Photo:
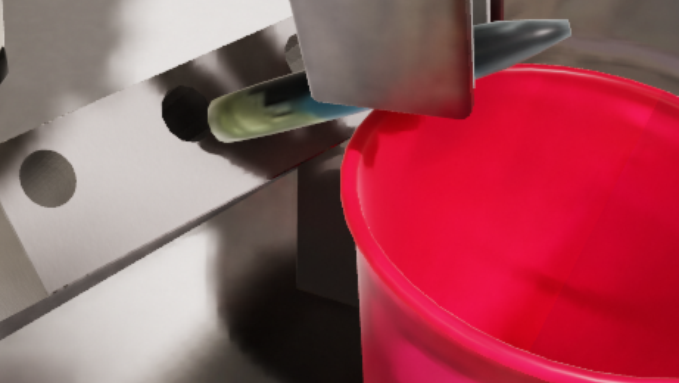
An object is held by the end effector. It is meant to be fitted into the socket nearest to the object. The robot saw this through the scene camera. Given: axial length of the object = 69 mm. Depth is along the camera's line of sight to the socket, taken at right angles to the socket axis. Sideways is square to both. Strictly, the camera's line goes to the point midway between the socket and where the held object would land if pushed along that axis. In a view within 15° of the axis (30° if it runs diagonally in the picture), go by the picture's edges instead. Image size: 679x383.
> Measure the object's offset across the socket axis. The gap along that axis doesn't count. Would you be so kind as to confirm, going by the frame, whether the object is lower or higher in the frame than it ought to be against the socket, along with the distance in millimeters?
Lower, 5 mm
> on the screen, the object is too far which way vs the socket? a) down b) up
a
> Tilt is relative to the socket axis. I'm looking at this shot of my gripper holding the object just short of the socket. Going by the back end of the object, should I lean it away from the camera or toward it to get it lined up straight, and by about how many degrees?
Toward the camera, 10°
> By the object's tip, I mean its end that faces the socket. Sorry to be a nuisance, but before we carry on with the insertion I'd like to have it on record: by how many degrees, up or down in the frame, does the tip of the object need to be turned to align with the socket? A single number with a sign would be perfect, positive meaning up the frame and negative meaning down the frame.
-15°
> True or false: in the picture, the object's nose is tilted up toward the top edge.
True
